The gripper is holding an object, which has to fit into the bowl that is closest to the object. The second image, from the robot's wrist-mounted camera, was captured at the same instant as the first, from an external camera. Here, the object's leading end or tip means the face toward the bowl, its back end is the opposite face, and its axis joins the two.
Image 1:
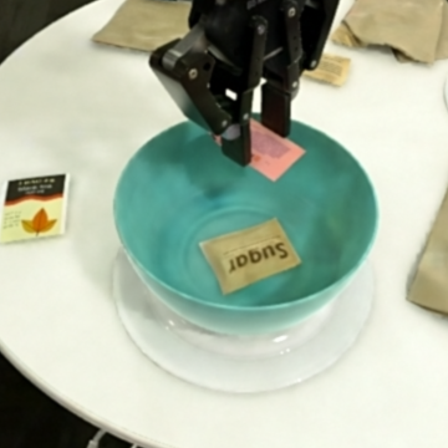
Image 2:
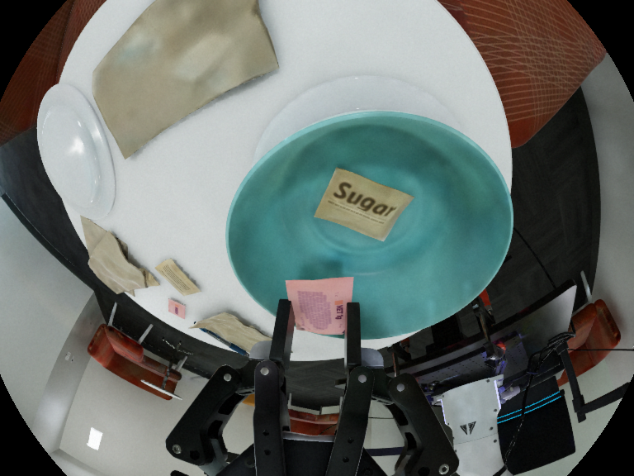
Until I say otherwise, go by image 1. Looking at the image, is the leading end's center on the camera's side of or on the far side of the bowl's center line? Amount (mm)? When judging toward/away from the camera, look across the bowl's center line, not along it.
33 mm to the far side
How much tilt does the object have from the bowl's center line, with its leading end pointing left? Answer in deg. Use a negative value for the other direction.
-0.5
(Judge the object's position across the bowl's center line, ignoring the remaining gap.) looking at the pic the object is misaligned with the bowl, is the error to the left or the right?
to the right
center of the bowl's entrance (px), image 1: [247, 195]
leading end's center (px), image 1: [257, 149]
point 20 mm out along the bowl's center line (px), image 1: [247, 174]
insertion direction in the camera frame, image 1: [-0.04, 0.69, 0.72]
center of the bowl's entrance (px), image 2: [375, 273]
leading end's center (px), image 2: [324, 305]
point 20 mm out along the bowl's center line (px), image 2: [379, 303]
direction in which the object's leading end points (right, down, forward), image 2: [0.07, -0.66, 0.75]
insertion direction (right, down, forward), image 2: [0.07, -0.65, 0.76]
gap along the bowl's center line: 10 mm
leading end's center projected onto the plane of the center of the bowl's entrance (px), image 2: [325, 292]
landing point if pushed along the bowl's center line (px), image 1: [256, 160]
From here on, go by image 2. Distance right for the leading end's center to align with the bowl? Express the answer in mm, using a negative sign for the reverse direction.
30
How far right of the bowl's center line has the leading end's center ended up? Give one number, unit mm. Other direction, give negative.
-30
